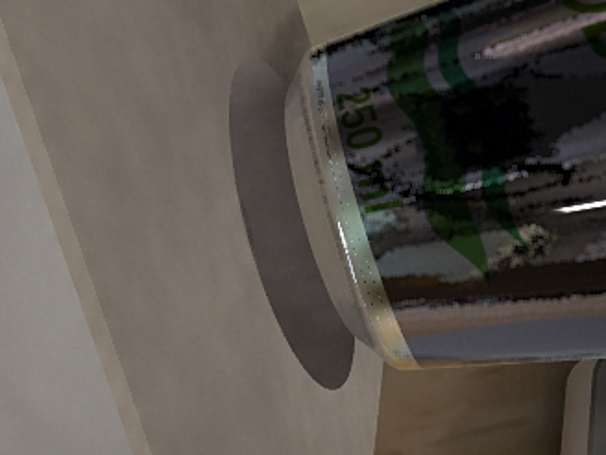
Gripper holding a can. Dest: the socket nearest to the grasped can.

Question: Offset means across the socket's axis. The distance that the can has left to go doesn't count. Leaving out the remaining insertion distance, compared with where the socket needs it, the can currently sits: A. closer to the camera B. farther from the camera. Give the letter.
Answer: B
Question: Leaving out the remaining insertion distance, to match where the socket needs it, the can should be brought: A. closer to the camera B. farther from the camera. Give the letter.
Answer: A
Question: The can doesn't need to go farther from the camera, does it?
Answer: No, it doesn't.
